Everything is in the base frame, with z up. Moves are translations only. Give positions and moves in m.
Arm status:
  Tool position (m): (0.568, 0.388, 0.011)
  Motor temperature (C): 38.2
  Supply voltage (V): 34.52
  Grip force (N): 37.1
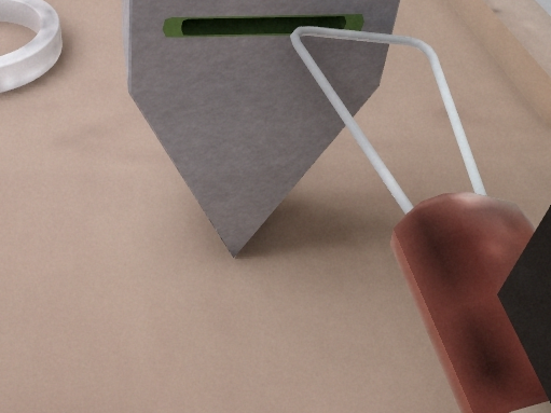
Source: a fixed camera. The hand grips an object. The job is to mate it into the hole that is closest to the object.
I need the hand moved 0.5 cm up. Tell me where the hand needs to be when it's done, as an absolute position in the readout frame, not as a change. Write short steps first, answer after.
Now at (0.568, 0.388, 0.011)
Move by (0.000, 0.000, 0.005)
x: 0.568 + 0.000 = 0.568
y: 0.388 + 0.000 = 0.388
z: 0.011 + 0.005 = 0.016
So: (0.568, 0.388, 0.016)

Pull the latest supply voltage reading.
34.52 V
